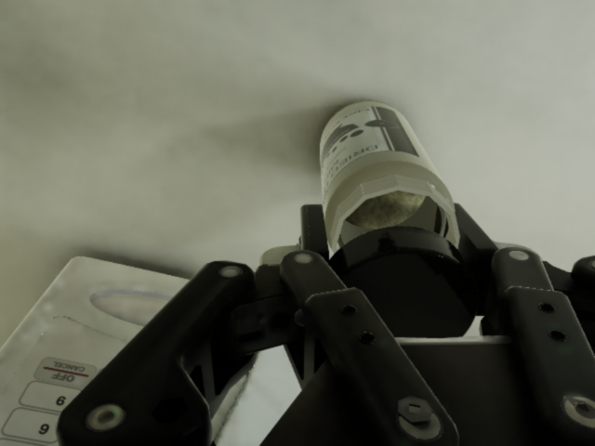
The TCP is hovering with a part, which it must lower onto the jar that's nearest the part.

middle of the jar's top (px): [395, 244]
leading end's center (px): [392, 287]
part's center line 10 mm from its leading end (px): [398, 309]
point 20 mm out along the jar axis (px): [407, 283]
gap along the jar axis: 6.3 mm
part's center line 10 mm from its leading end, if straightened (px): [397, 307]
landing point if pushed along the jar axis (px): [389, 275]

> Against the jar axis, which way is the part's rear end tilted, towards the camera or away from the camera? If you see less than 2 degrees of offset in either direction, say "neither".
away

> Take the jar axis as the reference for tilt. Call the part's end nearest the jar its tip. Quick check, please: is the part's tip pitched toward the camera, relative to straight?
Yes

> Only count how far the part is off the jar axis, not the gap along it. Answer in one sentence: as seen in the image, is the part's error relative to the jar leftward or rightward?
Its error is leftward.

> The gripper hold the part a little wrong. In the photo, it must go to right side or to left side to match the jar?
Right side

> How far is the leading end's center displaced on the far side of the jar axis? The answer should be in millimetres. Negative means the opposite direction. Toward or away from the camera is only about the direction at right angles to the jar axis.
10.4
